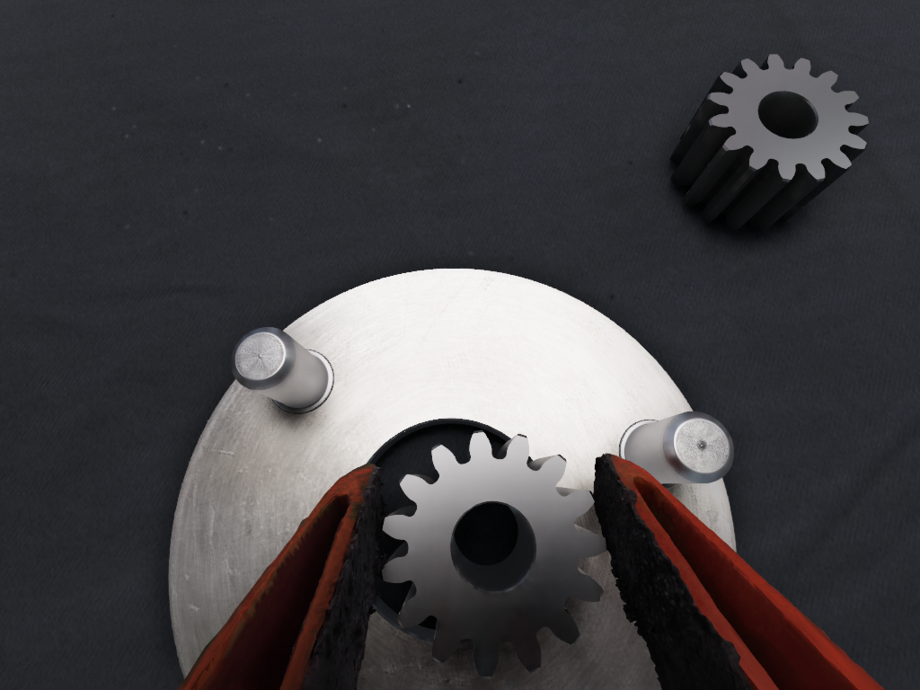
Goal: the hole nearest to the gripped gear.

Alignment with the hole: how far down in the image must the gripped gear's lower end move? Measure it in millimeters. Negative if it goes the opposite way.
-1.3
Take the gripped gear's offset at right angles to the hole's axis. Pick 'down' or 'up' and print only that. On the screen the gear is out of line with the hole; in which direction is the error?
down
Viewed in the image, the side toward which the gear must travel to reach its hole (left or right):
Left
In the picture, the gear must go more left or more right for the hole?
More left
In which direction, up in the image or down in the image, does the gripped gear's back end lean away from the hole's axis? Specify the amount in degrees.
Down, 1.0°
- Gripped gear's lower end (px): (485, 530)
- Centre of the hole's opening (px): (450, 523)
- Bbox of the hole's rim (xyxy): [347, 419, 553, 641]
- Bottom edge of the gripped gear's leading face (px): (487, 631)
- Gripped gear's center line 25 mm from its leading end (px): (493, 546)
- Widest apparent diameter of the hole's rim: 223 px
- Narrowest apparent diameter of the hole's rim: 206 px
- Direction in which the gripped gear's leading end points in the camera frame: [0.00, 0.27, 0.96]
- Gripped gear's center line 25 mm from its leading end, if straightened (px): (490, 543)
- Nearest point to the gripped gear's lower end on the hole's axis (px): (449, 524)
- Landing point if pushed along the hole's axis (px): (485, 529)
